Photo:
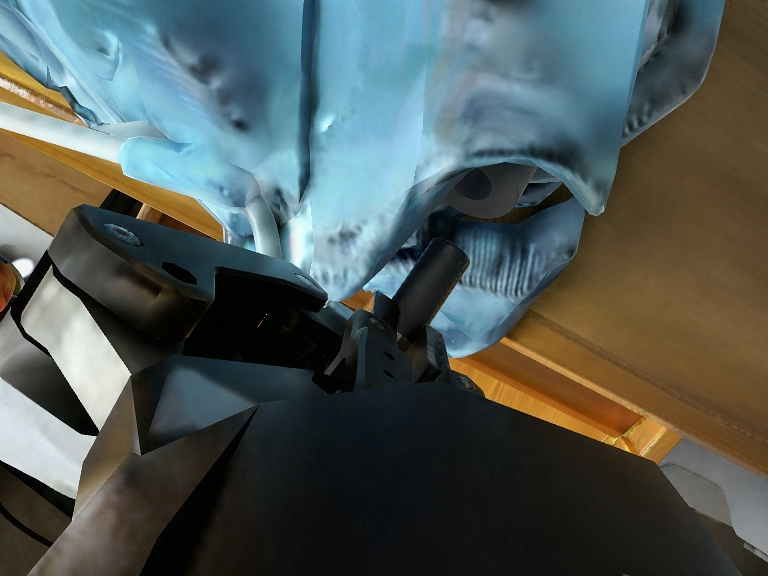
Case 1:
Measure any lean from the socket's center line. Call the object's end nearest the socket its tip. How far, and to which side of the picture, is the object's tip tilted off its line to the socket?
2° to the right

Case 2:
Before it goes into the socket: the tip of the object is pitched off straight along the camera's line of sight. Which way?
Toward the lens

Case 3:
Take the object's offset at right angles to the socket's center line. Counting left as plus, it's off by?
-6.8 mm

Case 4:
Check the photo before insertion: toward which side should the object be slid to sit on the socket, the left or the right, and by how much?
The left, 6.8 mm

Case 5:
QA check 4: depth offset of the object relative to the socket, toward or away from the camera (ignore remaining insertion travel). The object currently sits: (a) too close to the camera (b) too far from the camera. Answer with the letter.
a
